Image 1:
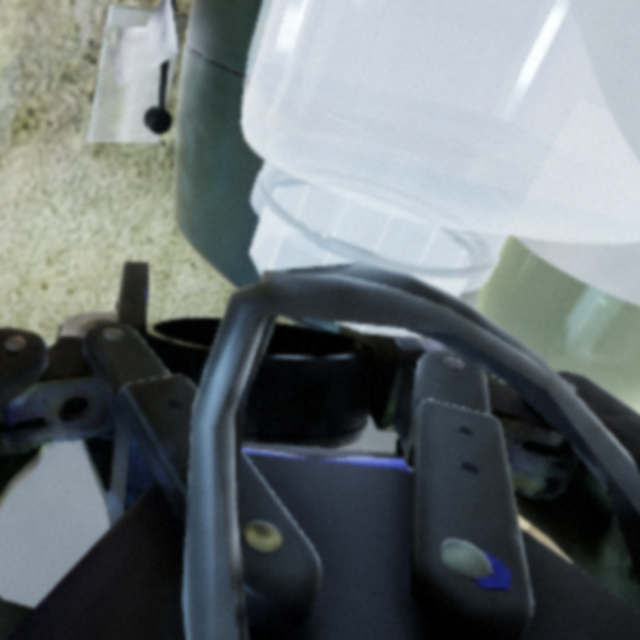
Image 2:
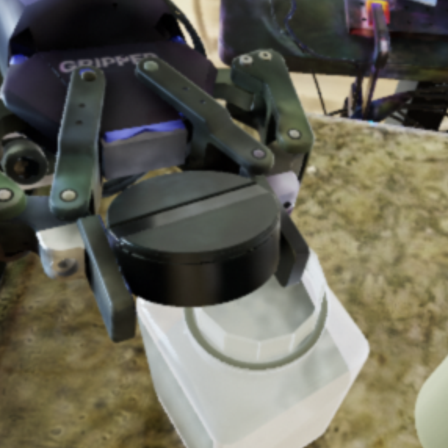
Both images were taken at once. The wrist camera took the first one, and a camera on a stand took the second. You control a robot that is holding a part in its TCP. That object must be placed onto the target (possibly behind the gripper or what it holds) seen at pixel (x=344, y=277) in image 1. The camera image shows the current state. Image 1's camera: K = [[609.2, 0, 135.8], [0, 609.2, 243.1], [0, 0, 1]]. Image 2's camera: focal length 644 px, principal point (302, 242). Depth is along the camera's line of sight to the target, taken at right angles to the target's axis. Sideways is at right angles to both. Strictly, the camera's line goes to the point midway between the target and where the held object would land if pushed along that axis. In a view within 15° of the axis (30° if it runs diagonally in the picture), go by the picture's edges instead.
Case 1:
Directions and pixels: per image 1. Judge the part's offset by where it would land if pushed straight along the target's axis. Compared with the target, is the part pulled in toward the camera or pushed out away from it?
Pulled in
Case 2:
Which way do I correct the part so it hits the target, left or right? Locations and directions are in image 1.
right
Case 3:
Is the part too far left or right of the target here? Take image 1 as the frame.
left
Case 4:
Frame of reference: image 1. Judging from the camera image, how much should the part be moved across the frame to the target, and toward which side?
15 mm toward the right
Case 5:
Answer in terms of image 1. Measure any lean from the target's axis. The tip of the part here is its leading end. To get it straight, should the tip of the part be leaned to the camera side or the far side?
Lean it 22° to the camera side.
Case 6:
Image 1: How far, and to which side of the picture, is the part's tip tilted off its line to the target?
17° to the left
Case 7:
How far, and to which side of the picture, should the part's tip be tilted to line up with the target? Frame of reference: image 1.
17° to the right
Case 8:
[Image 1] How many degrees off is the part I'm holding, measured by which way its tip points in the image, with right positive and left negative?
-17°
